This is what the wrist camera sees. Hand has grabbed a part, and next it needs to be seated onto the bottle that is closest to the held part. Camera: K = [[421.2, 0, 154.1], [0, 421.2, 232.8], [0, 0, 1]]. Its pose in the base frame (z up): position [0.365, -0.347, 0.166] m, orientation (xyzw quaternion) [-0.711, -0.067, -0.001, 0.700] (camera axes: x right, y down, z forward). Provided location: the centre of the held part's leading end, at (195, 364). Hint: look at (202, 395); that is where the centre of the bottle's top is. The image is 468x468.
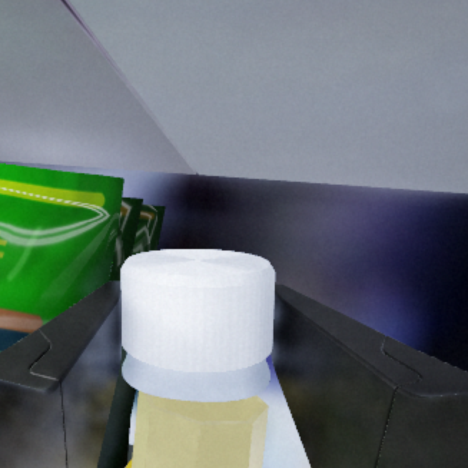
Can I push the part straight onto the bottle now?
Not yet. Tilt the part's back end 4° to the right and 7° further from the camera, pivoting on its lower end. Move the part 2.5 mm to the right and 2.5 mm nearer to the camera. Then push it straight on.
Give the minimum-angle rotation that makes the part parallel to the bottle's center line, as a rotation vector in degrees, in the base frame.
[-6, 5, 0]
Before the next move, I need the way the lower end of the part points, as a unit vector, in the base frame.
[0.08, 0.11, -0.99]
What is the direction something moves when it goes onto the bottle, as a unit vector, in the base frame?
[0.00, 0.00, -1.00]
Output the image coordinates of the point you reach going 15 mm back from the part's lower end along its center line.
(196, 305)
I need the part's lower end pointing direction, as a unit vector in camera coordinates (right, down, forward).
[0.00, 0.99, 0.12]
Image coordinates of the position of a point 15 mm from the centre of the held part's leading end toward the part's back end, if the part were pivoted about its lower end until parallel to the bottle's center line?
(201, 304)
